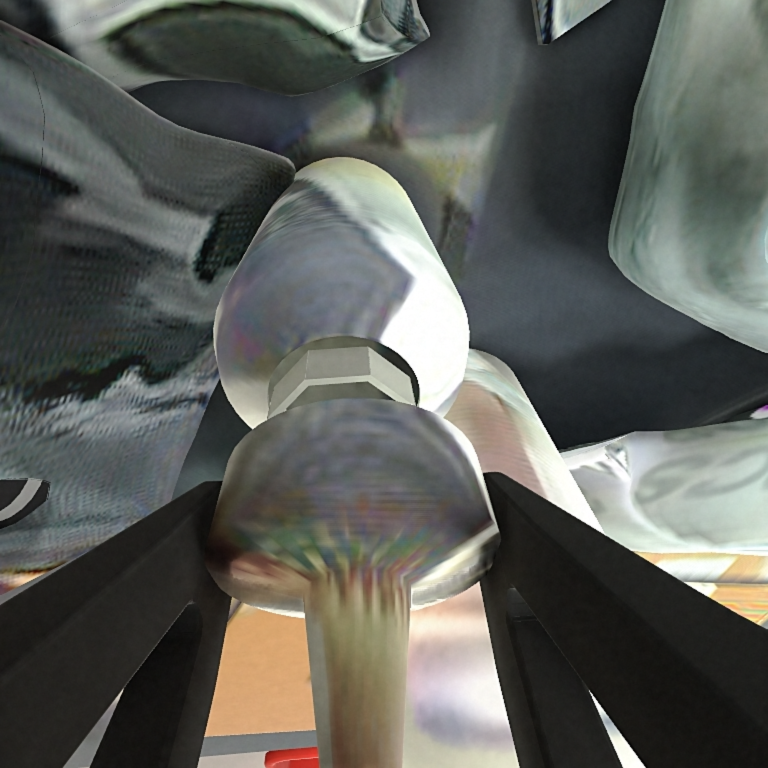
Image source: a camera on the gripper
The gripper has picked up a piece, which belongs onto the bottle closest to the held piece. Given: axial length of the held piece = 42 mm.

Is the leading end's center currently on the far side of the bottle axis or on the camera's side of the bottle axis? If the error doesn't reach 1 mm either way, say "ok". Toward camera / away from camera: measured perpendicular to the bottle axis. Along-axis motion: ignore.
camera's side
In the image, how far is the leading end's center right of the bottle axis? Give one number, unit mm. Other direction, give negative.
1.8
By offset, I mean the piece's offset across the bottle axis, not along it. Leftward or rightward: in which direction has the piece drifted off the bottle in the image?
Rightward
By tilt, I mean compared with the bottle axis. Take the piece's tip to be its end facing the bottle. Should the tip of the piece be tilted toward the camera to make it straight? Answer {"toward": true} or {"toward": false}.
{"toward": false}
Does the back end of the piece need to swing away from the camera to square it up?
No
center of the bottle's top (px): (344, 435)
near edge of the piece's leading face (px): (356, 392)
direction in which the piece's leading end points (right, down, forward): [-0.07, -0.67, 0.74]
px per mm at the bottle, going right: 4.9
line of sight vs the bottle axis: 44°
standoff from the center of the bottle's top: 20.9 mm
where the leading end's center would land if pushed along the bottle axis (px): (353, 396)
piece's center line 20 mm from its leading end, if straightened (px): (357, 622)
